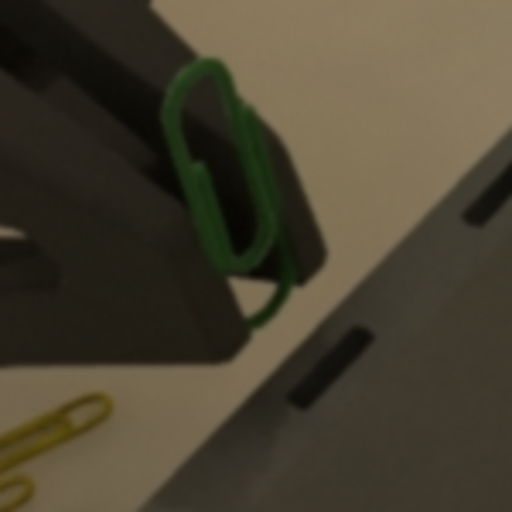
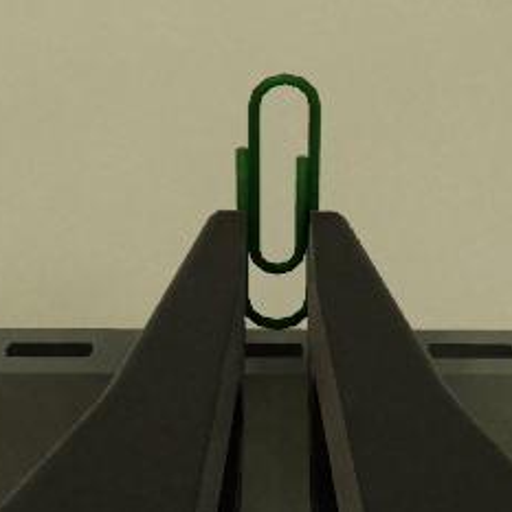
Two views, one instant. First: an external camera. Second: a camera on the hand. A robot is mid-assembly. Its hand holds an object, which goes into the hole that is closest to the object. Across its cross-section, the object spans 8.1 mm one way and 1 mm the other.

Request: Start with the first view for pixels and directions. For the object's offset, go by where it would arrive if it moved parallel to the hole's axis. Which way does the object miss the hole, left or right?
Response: left

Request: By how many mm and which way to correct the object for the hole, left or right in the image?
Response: 3.7 mm right

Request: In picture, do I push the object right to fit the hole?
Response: Yes

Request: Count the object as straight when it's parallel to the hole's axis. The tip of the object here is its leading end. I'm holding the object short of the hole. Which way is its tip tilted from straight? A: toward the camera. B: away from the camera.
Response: A

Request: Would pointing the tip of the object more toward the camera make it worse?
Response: Yes

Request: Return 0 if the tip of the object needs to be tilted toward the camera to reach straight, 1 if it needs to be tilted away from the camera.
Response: 1

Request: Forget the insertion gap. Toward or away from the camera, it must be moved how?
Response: Toward the camera

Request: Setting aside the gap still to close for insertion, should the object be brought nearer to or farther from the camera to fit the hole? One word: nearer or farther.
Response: nearer

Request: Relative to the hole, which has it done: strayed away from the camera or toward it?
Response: away
